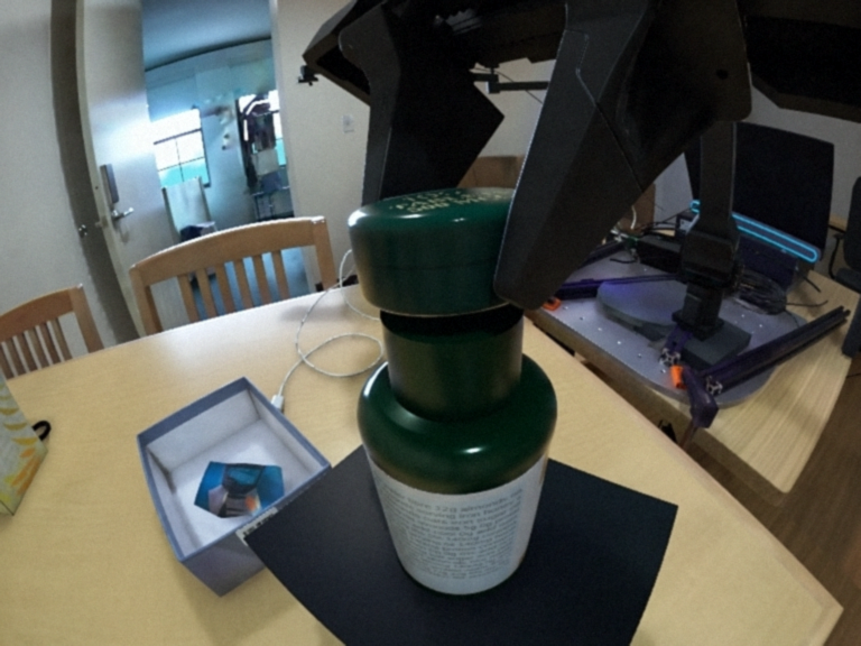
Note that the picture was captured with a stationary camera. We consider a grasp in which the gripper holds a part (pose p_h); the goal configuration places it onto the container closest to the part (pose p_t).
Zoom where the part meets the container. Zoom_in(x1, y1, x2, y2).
zoom_in(350, 180, 590, 420)
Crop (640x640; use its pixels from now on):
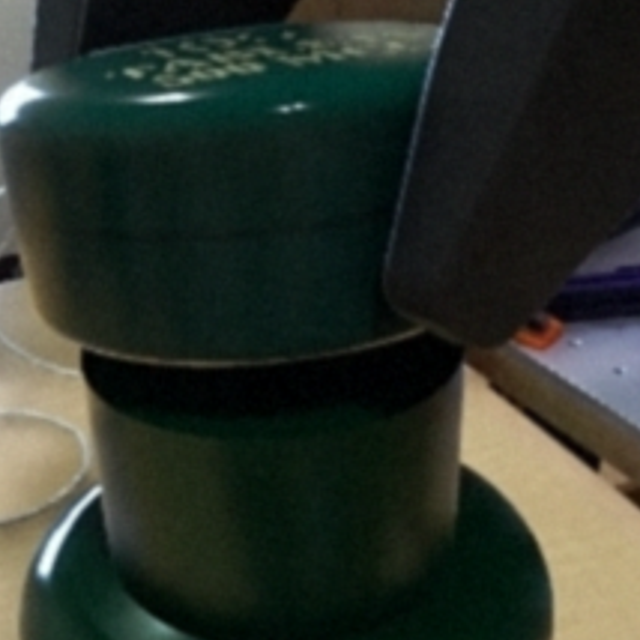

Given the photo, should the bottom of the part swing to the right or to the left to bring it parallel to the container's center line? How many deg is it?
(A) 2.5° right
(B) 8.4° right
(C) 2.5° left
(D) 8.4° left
C

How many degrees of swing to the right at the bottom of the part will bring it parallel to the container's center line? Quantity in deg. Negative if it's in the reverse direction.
-2.5

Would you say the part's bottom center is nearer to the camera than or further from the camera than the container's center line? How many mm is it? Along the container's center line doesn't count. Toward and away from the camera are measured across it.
Further, 4.8 mm

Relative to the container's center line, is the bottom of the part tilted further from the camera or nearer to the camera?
Nearer

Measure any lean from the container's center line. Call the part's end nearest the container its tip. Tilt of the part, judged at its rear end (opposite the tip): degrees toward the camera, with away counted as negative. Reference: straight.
-3.0°

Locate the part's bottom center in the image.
[268, 266]

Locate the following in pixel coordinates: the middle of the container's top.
[271, 337]

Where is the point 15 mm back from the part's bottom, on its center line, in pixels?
[249, 87]

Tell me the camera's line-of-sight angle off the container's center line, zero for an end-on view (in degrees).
63.7°

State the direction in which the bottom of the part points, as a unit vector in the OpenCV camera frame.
[0.12, 0.90, 0.43]

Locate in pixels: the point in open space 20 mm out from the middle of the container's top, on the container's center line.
[257, 91]

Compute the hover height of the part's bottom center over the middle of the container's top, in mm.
4.2 mm

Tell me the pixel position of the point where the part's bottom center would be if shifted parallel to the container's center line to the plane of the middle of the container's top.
[271, 311]
